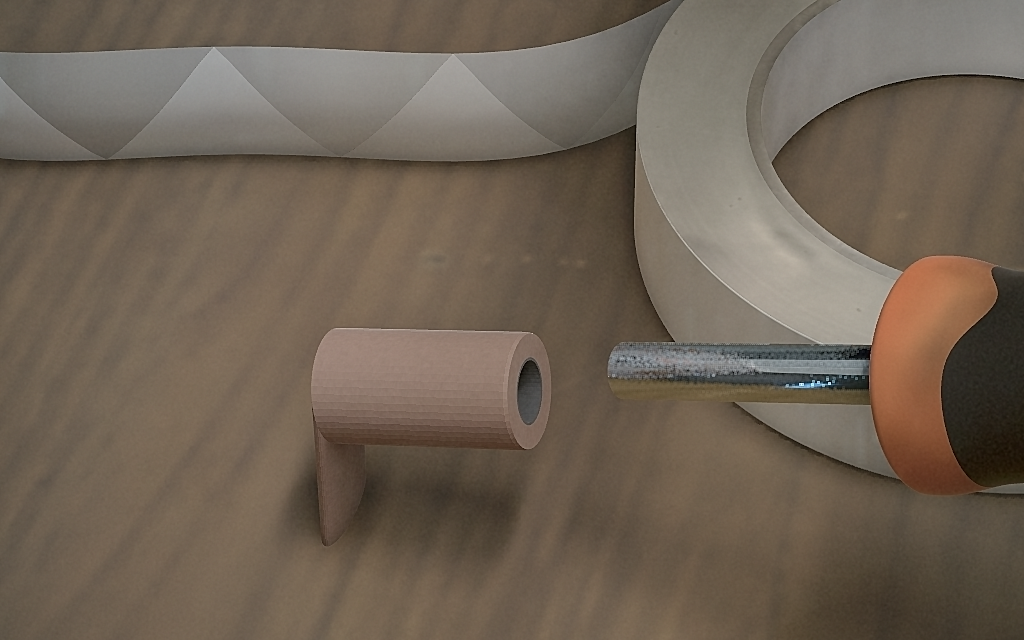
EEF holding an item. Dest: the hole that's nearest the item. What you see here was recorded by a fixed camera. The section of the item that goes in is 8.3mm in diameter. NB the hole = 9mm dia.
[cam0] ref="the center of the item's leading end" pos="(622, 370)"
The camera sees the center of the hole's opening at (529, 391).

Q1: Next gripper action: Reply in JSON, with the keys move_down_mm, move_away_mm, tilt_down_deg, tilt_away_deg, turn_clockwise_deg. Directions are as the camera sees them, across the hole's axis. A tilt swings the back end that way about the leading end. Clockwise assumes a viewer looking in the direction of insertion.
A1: {"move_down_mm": 3.4, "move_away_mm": -5.6, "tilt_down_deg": 0, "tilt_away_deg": 13, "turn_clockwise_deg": 0}
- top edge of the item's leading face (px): (623, 341)
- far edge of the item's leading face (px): (638, 370)
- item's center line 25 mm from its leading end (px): (770, 372)
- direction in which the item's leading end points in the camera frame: [-0.81, 0.00, 0.58]
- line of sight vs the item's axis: 56 degrees
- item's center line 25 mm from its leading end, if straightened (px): (787, 374)
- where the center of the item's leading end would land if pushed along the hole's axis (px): (544, 368)
